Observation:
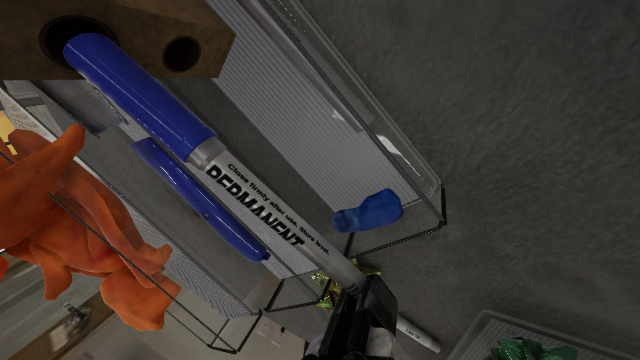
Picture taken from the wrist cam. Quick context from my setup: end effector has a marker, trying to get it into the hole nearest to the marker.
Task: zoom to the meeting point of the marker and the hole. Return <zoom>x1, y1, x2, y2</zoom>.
<zoom>0, 0, 300, 300</zoom>
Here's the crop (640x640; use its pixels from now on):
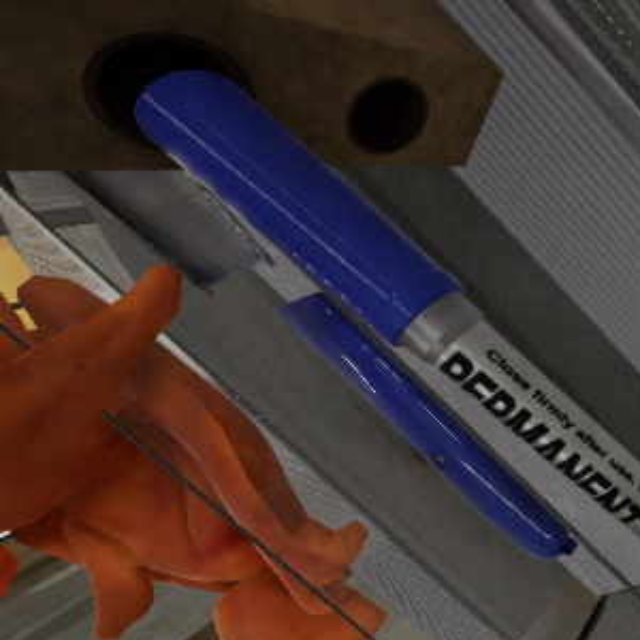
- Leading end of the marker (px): (192, 109)
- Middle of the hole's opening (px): (180, 98)
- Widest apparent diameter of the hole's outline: 154 px
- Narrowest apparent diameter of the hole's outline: 104 px
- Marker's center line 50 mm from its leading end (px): (443, 327)
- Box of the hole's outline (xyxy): [96, 40, 248, 146]
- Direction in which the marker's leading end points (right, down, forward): [-0.68, -0.69, -0.26]
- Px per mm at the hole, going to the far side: 6.9
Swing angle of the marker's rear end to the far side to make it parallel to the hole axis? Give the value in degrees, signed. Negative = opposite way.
-9
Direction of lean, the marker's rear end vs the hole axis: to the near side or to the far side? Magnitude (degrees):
Far side, 9°
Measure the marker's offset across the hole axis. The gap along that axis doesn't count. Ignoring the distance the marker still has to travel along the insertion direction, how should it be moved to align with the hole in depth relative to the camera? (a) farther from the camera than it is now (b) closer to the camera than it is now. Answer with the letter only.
a
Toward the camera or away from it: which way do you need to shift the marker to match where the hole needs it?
Away
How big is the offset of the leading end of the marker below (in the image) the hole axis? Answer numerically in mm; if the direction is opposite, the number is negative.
0
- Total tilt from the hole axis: 9°
